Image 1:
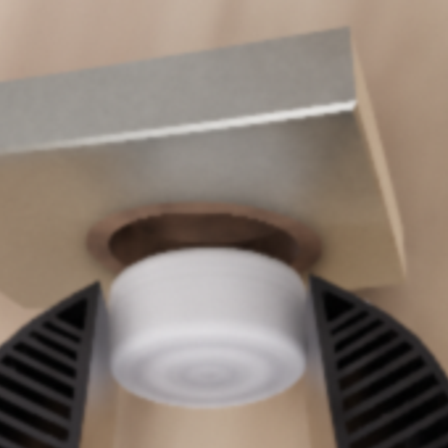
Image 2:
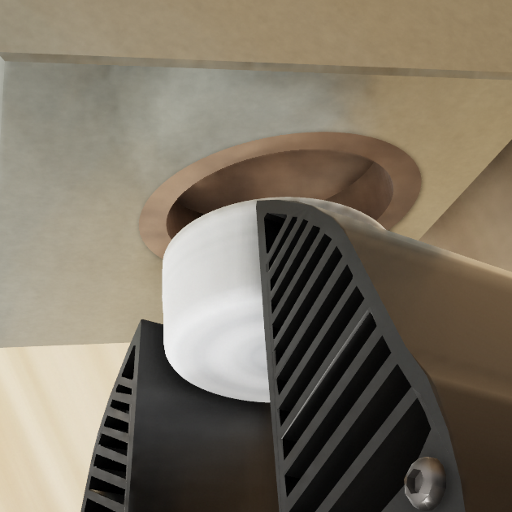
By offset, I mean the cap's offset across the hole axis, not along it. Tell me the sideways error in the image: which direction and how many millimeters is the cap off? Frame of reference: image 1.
Right, 1 mm

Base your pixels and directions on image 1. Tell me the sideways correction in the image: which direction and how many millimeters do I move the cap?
Left, 1 mm

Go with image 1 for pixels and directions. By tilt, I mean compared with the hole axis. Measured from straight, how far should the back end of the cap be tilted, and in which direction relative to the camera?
10.8°, away from the camera

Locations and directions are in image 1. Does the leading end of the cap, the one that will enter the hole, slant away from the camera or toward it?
away

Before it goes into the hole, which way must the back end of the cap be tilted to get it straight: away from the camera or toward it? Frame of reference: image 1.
The back end must be tilted 10.8° away from the camera.

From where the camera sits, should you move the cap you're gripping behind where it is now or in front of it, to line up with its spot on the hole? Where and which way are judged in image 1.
Behind

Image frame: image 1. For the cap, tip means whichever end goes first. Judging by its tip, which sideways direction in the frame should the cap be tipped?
Right

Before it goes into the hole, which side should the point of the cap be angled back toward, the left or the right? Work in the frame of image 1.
It should be angled back toward the right.

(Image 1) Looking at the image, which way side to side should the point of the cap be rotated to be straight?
Right
